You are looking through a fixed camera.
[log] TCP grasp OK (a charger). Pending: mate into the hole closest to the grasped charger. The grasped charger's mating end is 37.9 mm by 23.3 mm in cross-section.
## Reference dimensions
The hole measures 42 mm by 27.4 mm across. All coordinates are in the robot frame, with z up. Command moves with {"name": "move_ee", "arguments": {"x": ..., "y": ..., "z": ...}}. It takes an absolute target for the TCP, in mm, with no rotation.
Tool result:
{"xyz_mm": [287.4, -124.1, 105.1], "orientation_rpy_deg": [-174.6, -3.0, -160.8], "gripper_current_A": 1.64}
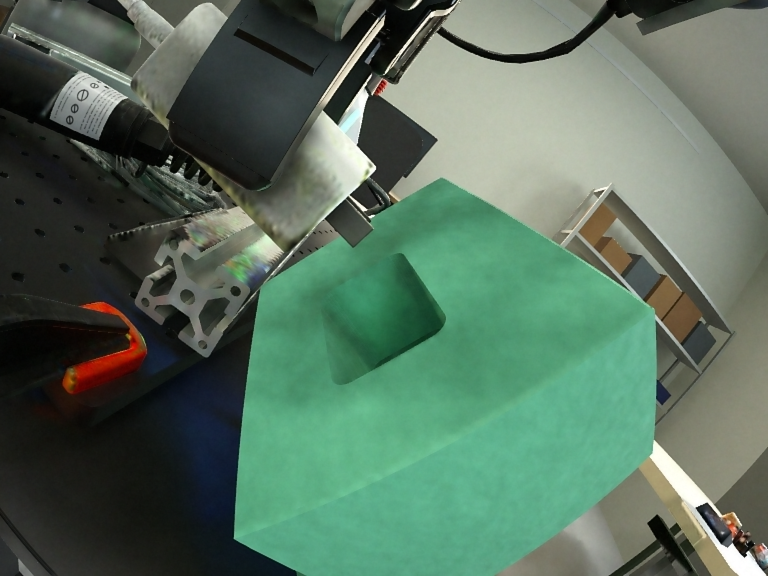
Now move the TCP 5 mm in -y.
{"name": "move_ee", "arguments": {"x": 287.4, "y": -129.1, "z": 105.1}}
